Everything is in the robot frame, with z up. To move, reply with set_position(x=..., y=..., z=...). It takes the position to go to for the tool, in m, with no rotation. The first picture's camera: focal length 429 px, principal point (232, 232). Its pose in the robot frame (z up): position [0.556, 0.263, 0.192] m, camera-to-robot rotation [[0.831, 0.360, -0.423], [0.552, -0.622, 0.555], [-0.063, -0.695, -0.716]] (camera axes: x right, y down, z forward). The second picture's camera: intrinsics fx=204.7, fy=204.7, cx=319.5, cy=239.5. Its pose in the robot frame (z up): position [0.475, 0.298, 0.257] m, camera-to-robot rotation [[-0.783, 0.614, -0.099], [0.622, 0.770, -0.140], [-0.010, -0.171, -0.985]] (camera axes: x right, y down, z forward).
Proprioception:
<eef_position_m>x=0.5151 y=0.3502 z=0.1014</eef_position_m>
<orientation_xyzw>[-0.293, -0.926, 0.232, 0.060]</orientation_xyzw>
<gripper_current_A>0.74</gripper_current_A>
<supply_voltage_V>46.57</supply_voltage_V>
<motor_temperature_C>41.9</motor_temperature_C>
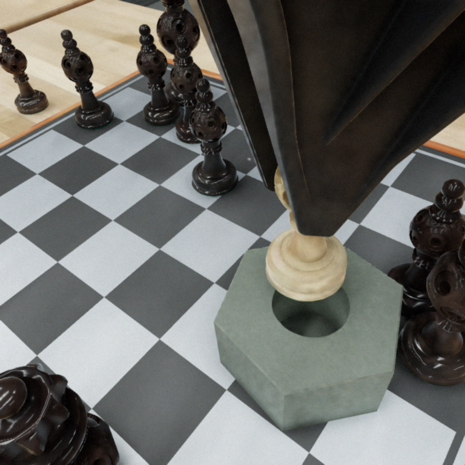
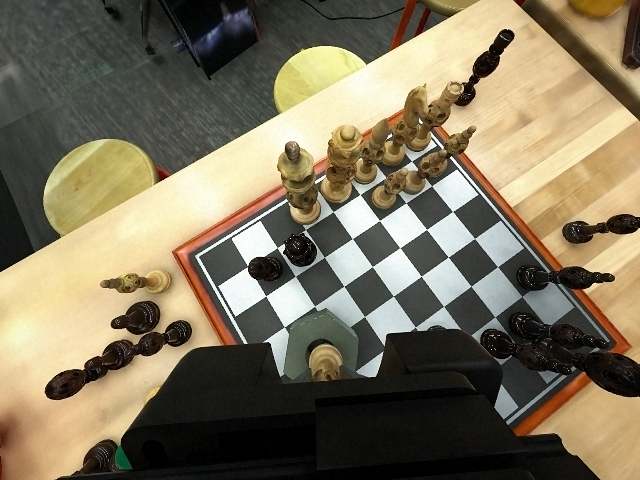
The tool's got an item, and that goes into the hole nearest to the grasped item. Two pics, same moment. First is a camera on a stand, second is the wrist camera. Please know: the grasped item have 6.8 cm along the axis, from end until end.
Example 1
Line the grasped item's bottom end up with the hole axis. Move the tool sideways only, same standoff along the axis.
set_position(x=0.5191, y=0.3490, z=0.1014)
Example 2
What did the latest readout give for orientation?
[-0.293, -0.926, 0.232, 0.060]
